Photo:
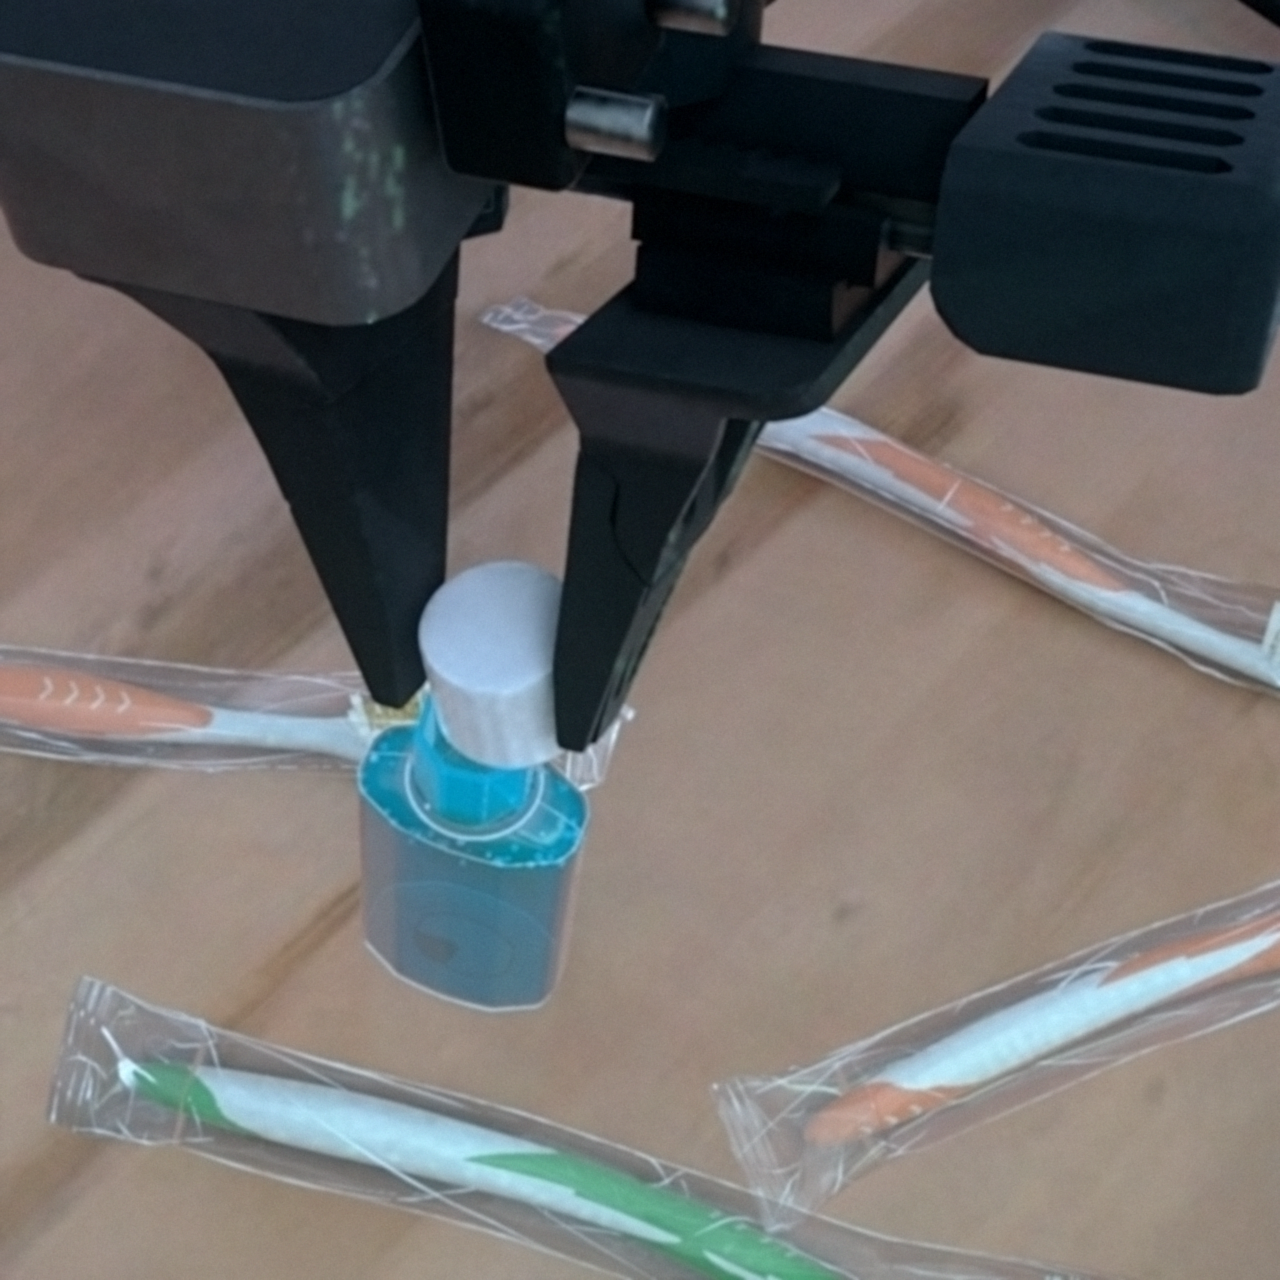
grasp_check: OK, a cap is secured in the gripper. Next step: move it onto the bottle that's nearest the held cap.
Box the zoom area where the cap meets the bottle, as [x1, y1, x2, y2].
[400, 610, 710, 920]
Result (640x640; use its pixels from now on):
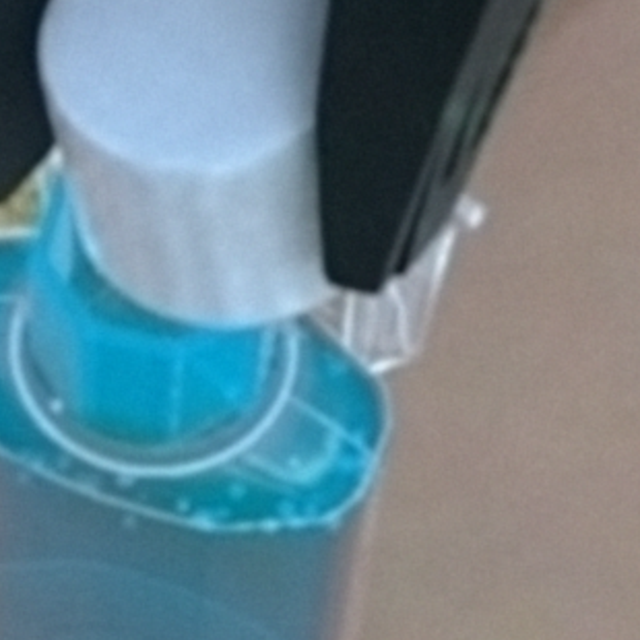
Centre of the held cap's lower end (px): (244, 185)
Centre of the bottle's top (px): (159, 242)
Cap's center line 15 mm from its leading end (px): (212, 57)
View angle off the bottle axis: 26.9°
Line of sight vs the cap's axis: 35.0°
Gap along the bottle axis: 5.5 mm
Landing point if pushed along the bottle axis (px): (240, 222)
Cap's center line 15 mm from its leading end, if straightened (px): (255, 78)
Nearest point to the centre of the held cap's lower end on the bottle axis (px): (161, 205)
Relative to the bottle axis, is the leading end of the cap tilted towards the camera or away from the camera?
Towards
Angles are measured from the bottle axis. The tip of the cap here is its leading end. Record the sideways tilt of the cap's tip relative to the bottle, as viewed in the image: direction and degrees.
Right, 11.1°
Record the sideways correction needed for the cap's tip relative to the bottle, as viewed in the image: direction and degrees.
Left, 11.1°
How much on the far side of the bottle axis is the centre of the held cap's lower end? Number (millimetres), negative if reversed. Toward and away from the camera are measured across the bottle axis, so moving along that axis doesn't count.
+2.0
